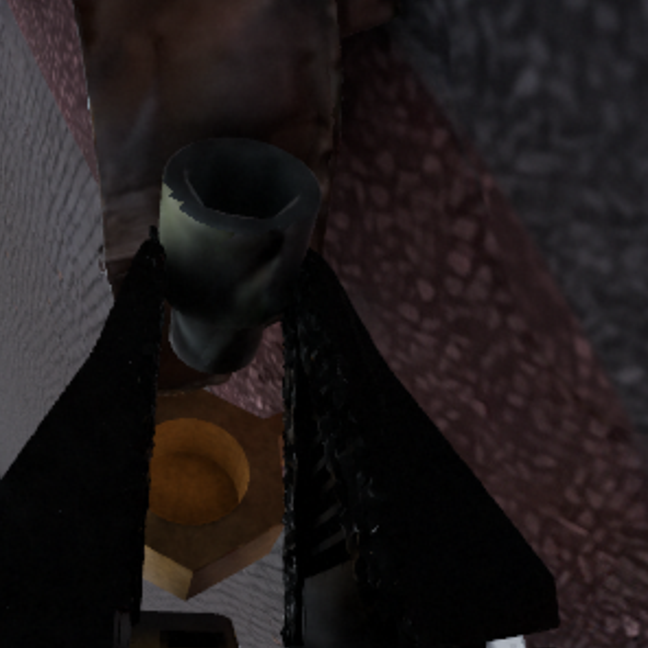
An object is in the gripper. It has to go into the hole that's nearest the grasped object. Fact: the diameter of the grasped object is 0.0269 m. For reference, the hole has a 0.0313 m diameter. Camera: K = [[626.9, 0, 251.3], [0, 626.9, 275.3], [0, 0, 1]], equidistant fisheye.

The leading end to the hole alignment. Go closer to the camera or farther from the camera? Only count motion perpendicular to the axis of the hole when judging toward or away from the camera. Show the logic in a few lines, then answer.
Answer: Leading end at [214, 339], hole at [189, 469]
Gap along the axis ≈ 43.5 mm
Pushed straight in, it lands at [197, 438]
Its miss has a component of 32.0 px farther from the camera
Scale that way ≈ 3.28 px/mm
Offset = 32.0 / 3.28 = 9.8 mm
So: Closer
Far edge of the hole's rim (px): [198, 419]
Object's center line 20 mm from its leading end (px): [226, 274]
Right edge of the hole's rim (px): [249, 479]
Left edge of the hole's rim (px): [130, 458]
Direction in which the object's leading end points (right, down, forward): [-0.15, 0.70, 0.70]
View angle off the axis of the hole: 27°
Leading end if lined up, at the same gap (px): [205, 375]
